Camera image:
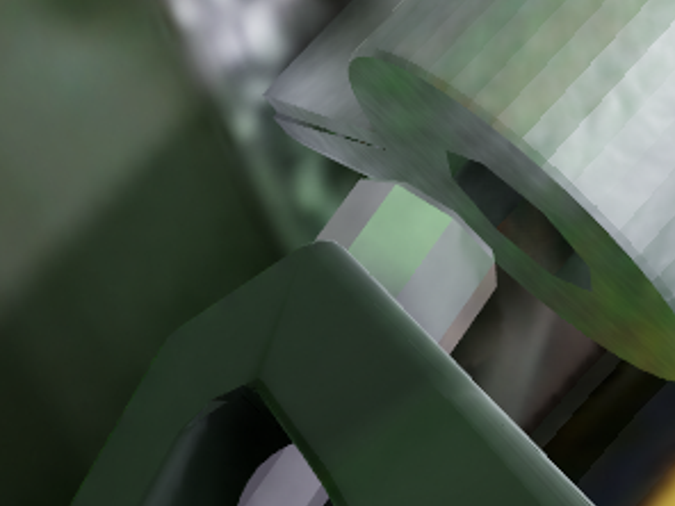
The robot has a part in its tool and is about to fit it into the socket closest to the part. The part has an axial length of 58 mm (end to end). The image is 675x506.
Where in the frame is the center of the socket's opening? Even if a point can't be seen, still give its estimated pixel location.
(518, 221)
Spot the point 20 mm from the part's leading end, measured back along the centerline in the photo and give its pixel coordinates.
(267, 457)
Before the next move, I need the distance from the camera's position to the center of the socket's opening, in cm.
19.3 cm
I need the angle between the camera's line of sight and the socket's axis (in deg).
78 deg
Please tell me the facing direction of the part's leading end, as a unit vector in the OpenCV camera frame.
[0.54, -0.72, 0.43]
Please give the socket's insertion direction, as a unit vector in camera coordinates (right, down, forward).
[0.66, -0.68, 0.32]
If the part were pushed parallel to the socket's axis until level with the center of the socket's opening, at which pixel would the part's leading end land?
(483, 171)
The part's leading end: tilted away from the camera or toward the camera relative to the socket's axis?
away
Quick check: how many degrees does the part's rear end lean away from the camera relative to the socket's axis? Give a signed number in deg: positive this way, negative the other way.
-6
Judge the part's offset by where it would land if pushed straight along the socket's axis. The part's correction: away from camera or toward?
Away from the camera.
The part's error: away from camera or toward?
Toward the camera.
